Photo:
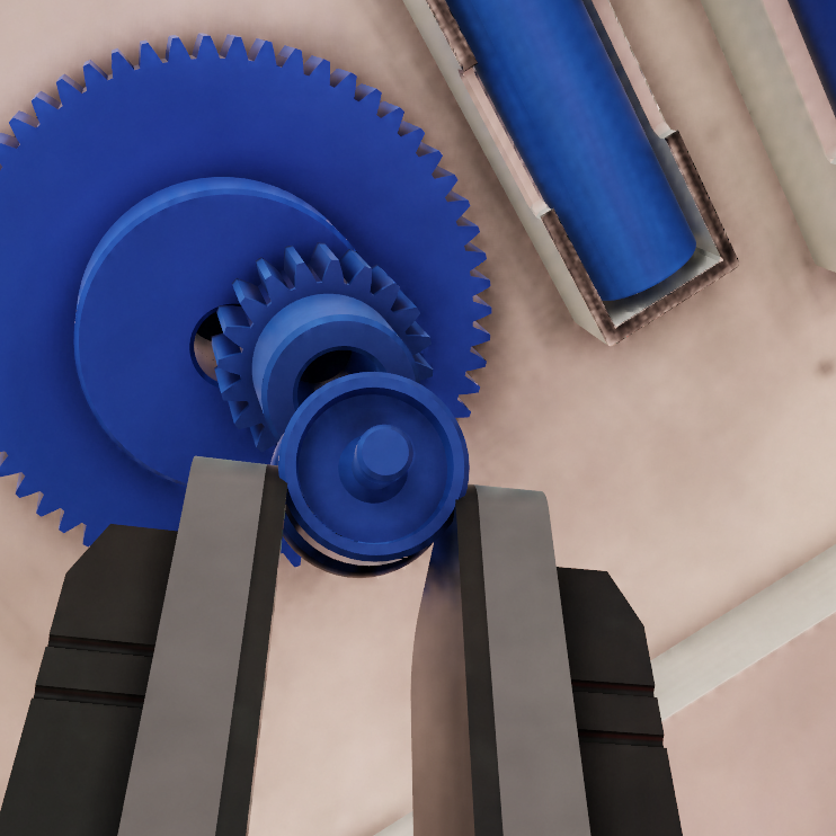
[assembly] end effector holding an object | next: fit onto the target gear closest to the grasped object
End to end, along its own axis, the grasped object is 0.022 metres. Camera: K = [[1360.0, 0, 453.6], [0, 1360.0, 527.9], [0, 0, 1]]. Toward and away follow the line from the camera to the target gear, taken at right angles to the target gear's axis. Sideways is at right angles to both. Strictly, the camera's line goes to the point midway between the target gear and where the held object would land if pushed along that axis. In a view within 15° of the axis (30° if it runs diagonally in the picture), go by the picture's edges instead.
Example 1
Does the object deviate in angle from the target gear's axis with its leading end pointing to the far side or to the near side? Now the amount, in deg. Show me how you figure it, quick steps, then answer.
Leading end at [358, 488]
20 mm back along its center line: [382, 456]
If it were straight, that would be at [408, 587]
The difference has a component of 115.8 px to the near side
At about 13.98 px/mm, that's 115.8 / 13.98 = 8.3 mm
Its tail end leans asin(8.3 / 20) = 25° that way, so its leading end points to the far side
Final answer: Far side, 25°

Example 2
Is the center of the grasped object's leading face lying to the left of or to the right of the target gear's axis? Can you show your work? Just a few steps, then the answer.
Leading end at [358, 488], target gear at [342, 395]
Gap along the axis ≈ 22.4 mm
Pushed straight on, it lands at [320, 410]
Its miss has a component of 27.2 px left
Scale that way ≈ 10.59 px/mm
Offset = 27.2 / 10.59 = 2.6 mm
Final answer: Left

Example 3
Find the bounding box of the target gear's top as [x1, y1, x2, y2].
[262, 315, 421, 471]

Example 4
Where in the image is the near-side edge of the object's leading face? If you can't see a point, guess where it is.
[311, 411]

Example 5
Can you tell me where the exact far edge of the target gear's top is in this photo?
[378, 462]

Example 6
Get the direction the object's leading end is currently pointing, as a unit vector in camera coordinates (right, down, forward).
[-0.15, 0.07, 0.99]

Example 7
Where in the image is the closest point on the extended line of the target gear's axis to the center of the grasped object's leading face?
[385, 469]
